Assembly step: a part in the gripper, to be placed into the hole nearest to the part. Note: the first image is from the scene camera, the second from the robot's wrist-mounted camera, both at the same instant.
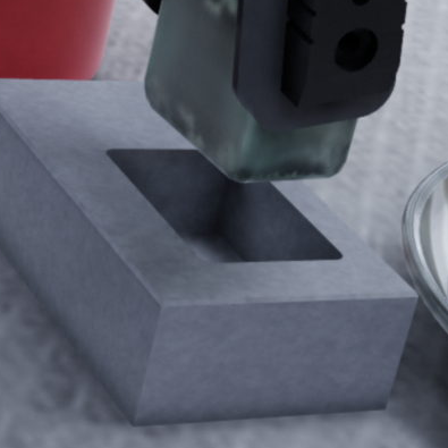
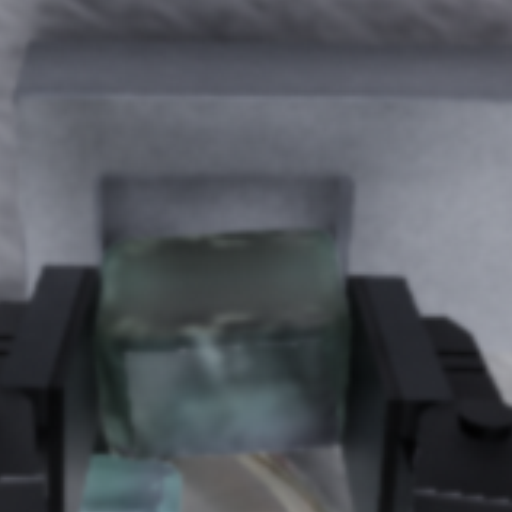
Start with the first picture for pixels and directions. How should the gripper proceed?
Twist the part 5° clockwise, as seen from its rear end. Then push it straight in.
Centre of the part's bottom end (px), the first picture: (237, 142)
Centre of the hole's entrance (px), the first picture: (221, 202)
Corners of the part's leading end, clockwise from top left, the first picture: (138, 102), (238, 99), (339, 184), (236, 189)
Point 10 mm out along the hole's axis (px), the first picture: (236, 143)
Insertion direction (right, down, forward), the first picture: [-0.22, 0.89, 0.41]
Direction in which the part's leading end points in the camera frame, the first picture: [-0.22, 0.88, 0.42]
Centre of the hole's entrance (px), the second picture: (222, 247)
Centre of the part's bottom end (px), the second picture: (221, 286)
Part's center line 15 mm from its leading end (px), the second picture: (223, 350)
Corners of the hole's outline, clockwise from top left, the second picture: (92, 171), (356, 174), (344, 318), (96, 316)
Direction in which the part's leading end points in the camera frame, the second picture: [0.00, -0.47, 0.88]
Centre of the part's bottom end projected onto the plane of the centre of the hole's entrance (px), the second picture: (220, 247)
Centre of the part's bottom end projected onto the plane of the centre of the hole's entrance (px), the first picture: (222, 203)
